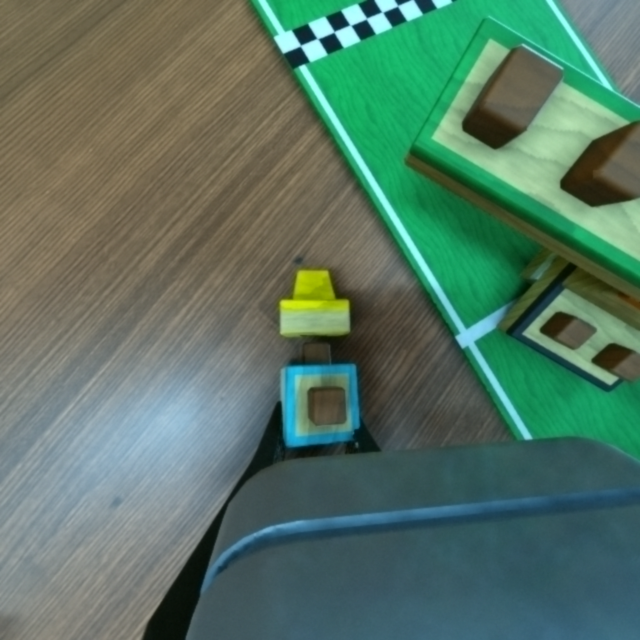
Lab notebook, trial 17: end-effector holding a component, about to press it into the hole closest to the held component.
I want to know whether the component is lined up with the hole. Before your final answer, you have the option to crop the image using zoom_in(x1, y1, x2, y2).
zoom_in(220, 310, 390, 480)
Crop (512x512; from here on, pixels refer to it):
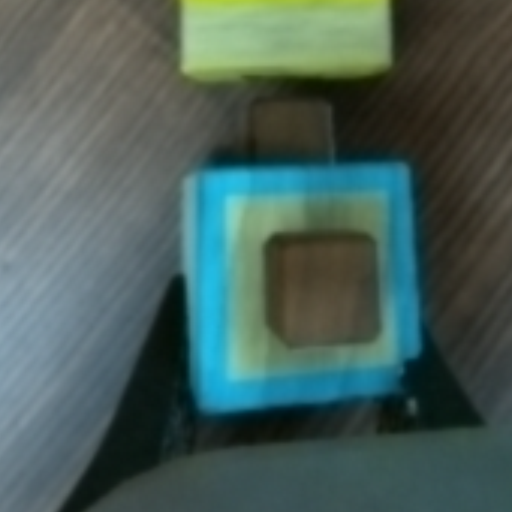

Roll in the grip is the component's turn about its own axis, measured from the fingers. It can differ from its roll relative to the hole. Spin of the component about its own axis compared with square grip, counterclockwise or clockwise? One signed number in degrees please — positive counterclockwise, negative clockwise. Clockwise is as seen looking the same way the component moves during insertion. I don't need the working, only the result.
-9.0

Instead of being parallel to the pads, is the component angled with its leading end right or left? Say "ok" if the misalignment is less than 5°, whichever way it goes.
ok

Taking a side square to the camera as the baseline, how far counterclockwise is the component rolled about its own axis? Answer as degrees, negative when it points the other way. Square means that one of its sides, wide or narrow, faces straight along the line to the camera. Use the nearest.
-11.8

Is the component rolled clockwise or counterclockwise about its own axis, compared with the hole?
Clockwise

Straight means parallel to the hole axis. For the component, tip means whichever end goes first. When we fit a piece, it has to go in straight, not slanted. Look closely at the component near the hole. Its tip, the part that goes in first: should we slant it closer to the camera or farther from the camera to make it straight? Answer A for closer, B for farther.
A

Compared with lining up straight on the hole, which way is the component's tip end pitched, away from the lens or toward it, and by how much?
Away from the lens, 6.8°
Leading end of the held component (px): (283, 100)
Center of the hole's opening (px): (282, 76)
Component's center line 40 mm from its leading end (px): (290, 356)
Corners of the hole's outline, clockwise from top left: (240, 75), (328, 74), (319, 77), (241, 78)
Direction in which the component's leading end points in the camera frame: [-0.03, -0.98, 0.21]
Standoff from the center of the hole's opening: 4 mm
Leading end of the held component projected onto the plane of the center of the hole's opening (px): (283, 76)
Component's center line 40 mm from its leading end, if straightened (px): (288, 347)
